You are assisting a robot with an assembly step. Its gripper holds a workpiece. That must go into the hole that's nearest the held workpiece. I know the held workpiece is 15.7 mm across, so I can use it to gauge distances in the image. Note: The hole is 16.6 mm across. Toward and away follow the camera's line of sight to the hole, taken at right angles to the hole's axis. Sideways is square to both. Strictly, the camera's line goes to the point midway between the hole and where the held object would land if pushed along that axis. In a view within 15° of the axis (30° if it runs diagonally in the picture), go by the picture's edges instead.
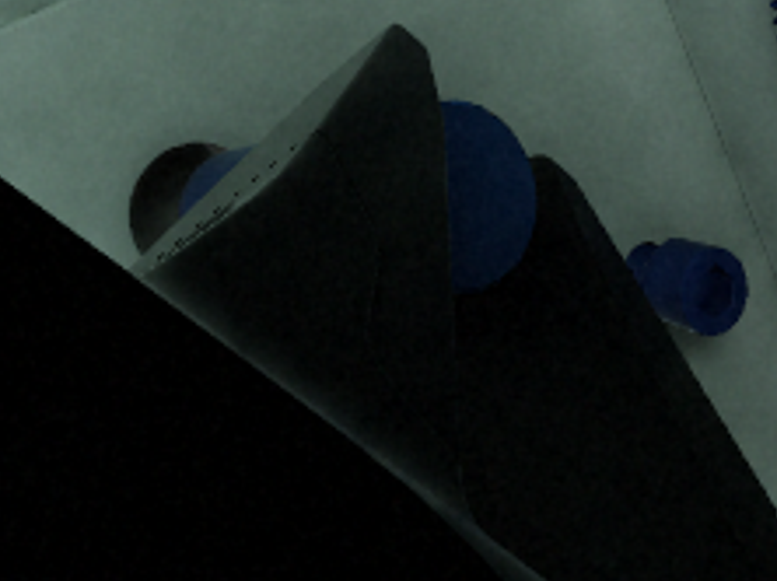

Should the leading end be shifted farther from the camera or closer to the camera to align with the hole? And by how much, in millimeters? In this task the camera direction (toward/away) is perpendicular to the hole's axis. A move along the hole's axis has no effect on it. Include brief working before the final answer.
Leading end at (237, 213), hole at (196, 210)
Gap along the axis ≈ 3.3 mm
Pushed straight in, it lands at (228, 209)
Its miss has a component of 28.9 px farther from the camera
Scale that way ≈ 7.43 px/mm
Offset = 28.9 / 7.43 = 3.9 mm
Answer: closer, 3.9 mm
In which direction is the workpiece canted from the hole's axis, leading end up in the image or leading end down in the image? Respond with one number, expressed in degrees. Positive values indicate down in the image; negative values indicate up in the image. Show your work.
Leading end at (237, 213)
30 mm back along its center line: (353, 203)
If it were straight, that would be at (334, 261)
The difference has a component of 60.2 px up in the image
At about 10.42 px/mm, that's 60.2 / 10.42 = 5.8 mm
Its rear end leans asin(5.8 / 30) = 11° that way, so its leading end points down in the image
Answer: +11
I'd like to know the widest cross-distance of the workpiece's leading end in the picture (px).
129 px
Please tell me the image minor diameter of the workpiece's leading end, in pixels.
116 px
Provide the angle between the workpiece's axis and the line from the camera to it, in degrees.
22 degrees
